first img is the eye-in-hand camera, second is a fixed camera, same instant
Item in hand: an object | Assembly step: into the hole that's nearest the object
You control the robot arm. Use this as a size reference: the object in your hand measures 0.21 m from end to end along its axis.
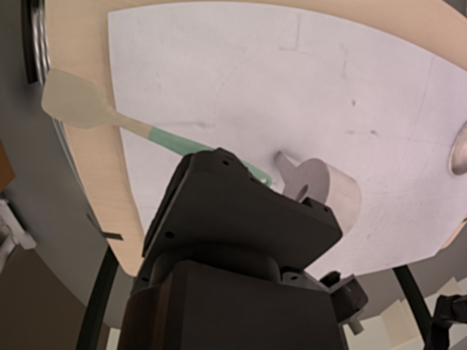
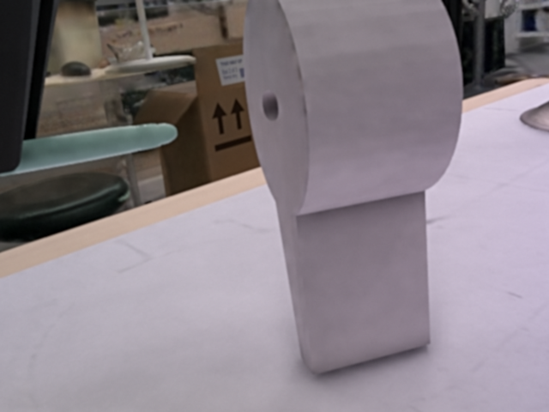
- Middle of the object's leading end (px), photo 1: (271, 184)
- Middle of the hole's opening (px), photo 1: (301, 193)
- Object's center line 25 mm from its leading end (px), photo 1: (245, 173)
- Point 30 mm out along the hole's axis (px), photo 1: (274, 182)
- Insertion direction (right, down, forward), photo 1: [0.89, 0.36, 0.29]
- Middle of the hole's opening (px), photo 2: (269, 105)
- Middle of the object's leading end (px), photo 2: (176, 131)
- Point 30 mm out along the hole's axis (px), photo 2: (171, 120)
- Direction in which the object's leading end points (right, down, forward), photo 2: [0.96, -0.19, 0.20]
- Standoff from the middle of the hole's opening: 29 mm
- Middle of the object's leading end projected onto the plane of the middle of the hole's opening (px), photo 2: (275, 116)
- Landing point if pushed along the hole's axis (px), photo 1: (297, 195)
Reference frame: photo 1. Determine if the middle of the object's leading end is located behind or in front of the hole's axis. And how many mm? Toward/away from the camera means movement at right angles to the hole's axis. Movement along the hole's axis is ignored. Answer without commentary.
Behind, 5 mm
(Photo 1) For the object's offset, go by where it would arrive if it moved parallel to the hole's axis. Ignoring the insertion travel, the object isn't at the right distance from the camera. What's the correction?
Bring it closer to the camera.
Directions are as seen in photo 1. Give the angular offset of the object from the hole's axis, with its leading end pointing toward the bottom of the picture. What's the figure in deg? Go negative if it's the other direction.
1
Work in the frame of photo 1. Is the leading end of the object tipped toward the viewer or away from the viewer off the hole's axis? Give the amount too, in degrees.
0°
